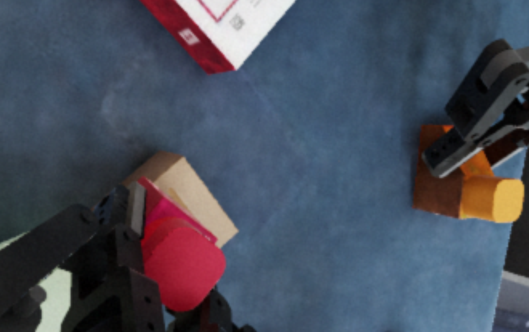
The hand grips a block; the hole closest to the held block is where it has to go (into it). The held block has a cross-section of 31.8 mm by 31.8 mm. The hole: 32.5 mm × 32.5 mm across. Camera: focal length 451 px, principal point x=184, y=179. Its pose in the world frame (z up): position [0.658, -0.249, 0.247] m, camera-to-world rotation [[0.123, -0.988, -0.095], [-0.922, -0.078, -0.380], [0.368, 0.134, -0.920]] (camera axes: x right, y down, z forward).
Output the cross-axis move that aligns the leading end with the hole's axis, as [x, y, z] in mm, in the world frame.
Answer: [-6.5, -12.9, 0.0]
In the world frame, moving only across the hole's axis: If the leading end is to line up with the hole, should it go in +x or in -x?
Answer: -x
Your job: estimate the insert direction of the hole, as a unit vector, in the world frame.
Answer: [0.00, 0.00, -1.00]
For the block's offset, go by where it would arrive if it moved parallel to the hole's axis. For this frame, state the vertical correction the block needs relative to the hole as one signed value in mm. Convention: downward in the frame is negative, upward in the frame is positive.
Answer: -8.2 mm
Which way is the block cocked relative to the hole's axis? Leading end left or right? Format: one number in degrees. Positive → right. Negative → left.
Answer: +4
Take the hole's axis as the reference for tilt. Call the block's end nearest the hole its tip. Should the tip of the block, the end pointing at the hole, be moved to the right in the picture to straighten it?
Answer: No
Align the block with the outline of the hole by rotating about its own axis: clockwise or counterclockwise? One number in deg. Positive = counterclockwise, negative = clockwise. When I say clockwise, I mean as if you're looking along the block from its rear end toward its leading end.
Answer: -13
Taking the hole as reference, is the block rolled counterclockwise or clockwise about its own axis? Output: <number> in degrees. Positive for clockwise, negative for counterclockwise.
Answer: -13
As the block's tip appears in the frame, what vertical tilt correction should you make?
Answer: Tip tilted down
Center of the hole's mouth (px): x=166, y=231
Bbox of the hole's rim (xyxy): [121, 186, 207, 275]
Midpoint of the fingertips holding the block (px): x=156, y=229
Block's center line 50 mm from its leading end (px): x=176, y=261
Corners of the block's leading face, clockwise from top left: x=142, y=175, x=190, y=213, x=150, y=263, x=99, y=228
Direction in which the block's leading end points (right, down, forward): [-0.30, -0.23, 0.93]
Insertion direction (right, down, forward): [-0.37, -0.13, 0.92]
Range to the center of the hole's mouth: 23.0 cm
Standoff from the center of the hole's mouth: 5.6 mm
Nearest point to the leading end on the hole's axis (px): x=169, y=234
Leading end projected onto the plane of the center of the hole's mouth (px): x=143, y=217
